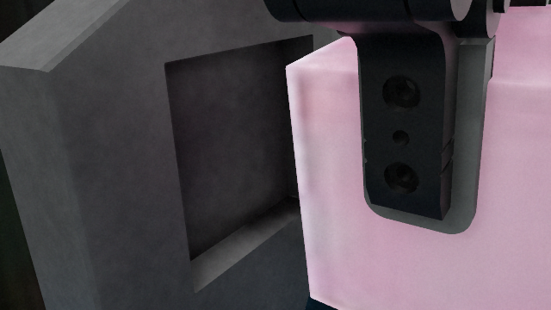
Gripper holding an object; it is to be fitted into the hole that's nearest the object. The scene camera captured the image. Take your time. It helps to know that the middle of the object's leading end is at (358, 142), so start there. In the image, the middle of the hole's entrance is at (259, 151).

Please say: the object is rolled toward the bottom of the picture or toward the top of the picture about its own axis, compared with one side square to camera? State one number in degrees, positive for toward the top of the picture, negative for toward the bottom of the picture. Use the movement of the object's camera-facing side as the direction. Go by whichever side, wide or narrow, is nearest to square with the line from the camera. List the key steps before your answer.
Across its leading end, its midline runs from (354, 29) to (361, 231)
Square to the camera, that would run from (379, 31) to (338, 249)
So it's rolled about 28° toward the bottom of the picture
Answer: -28

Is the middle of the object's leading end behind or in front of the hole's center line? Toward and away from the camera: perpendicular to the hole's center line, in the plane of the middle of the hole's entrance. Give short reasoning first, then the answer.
Leading end at (358, 142), hole at (259, 151)
Gap along the axis ≈ 30.8 mm
Pushed straight in, it lands at (277, 128)
Its miss has a component of 13.7 px away from the viewer
Scale that way ≈ 1.7 px/mm
Offset = 13.7 / 1.7 = 8.1 mm
Answer: behind

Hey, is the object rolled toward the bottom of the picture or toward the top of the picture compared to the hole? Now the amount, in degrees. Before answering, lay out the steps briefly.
Across its leading end, its midline runs from (354, 29) to (361, 231)
Matched to the hole, that would run from (361, 27) to (356, 238)
So it's rolled about 7° toward the bottom of the picture
Answer: down, 7°

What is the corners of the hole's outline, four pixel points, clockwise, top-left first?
(163, 62), (313, 33), (316, 202), (194, 294)

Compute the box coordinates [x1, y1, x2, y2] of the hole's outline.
[163, 33, 316, 294]

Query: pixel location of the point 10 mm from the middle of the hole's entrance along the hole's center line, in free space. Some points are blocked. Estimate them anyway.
(284, 156)

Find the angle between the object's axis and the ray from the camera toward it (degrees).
66°

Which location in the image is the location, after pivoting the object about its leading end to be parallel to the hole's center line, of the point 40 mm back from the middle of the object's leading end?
(500, 165)
